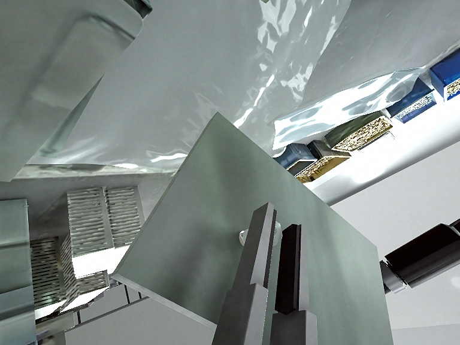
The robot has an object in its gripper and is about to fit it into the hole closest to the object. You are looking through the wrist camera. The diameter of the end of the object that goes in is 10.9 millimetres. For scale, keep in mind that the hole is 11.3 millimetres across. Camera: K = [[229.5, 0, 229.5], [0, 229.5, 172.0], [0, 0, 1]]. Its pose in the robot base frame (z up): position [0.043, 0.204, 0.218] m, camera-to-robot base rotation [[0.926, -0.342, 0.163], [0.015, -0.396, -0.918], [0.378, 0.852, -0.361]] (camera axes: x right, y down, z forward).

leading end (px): [248, 237]
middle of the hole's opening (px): [245, 238]
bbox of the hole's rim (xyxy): [239, 230, 252, 247]
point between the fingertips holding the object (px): [279, 220]
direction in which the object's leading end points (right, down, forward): [-0.52, 0.38, 0.77]
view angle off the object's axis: 37°
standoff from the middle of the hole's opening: 3 mm
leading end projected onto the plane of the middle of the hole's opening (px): [245, 238]
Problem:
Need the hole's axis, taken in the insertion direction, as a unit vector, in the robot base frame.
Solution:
[-0.58, -0.81, -0.10]
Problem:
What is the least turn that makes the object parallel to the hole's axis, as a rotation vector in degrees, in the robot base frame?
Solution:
[-2, 2, -7]
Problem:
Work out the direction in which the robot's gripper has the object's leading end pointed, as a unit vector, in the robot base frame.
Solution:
[-0.48, -0.86, -0.15]
